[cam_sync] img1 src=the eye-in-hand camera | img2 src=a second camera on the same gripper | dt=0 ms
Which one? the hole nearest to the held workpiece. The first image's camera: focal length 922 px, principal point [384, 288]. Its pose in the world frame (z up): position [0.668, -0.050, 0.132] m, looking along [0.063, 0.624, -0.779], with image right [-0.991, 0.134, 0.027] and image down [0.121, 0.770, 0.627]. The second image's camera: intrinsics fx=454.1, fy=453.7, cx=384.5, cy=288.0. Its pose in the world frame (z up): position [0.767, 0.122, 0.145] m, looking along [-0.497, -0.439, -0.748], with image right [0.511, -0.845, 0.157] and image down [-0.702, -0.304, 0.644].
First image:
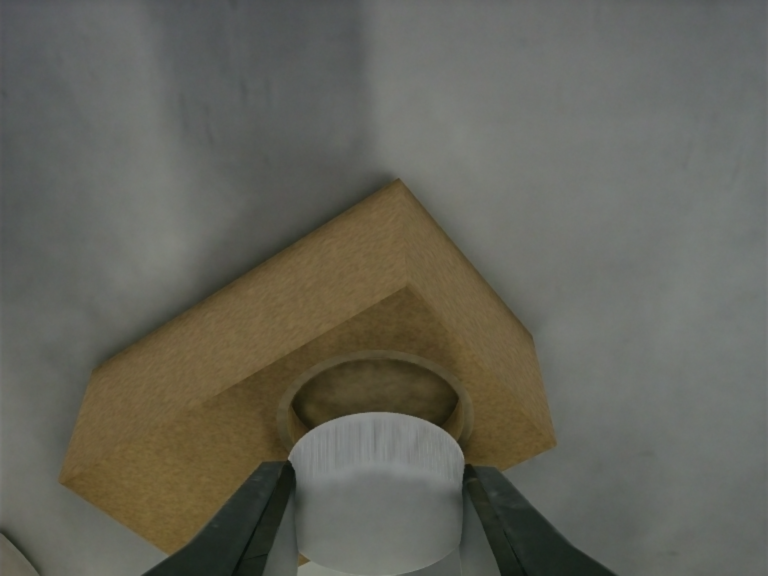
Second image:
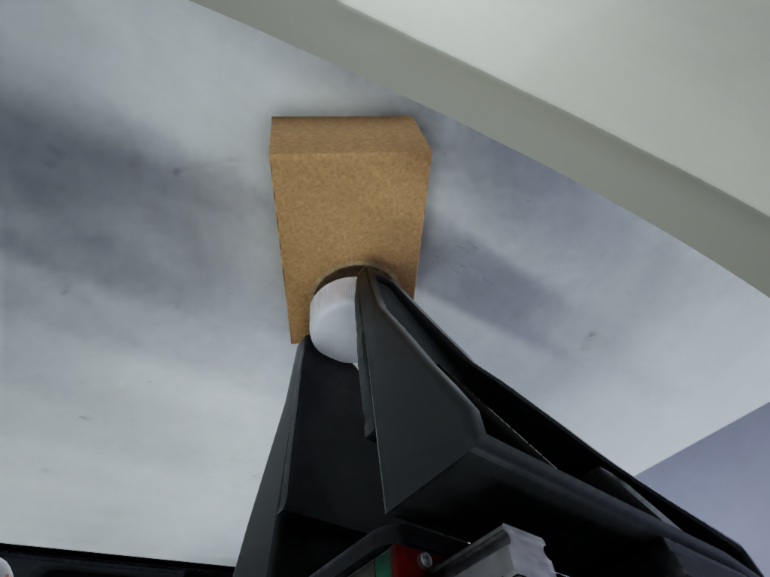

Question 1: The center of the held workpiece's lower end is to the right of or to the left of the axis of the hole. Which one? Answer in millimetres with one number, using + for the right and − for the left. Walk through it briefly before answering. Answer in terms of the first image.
Leading end at [375, 468], hole at [375, 422]
Gap along the axis ≈ 7.6 mm
Pushed straight in, it lands at [374, 432]
Its miss has a component of 1.1 px to the left
Scale that way ≈ 6.09 px/mm
Offset = 1.1 / 6.09 = 0.2 mm
Final answer: -0.2
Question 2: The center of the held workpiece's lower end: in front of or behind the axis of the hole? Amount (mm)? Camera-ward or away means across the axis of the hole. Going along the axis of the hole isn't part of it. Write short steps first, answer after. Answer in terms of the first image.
The first image: leading end at [375, 468], hole at [375, 422]
The second image: leading end at [353, 310], hole at [356, 298]
Let g be the gap along the axis, d the offset away from the first image's camera, and s the offset to the right in the first image
s ≈ -0.2 mm
In the first image it looks 7.2 mm out along the axis: 0.73 g + 0.68 d = 7.2
In the second image it looks 3.8 mm out along the axis: 0.67 g - 0.5 d + 0.55 s = 3.8
Solving: g = 7.6 mm, d = 2.4 mm
Final answer: 2.4 mm behind
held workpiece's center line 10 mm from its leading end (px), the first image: [377, 523]
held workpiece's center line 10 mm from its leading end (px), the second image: [354, 331]
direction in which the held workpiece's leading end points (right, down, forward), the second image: [-0.10, -0.62, 0.78]
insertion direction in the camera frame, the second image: [-0.16, -0.64, 0.75]
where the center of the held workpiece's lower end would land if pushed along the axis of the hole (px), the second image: [350, 295]
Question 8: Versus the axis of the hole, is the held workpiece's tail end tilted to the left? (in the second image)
yes
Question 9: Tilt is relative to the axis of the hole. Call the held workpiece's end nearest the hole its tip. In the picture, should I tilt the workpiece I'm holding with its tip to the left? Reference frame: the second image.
Yes
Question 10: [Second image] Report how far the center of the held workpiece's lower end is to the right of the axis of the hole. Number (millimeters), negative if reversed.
-1.7
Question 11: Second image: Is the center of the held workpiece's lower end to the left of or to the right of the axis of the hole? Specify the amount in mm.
1.7 mm left
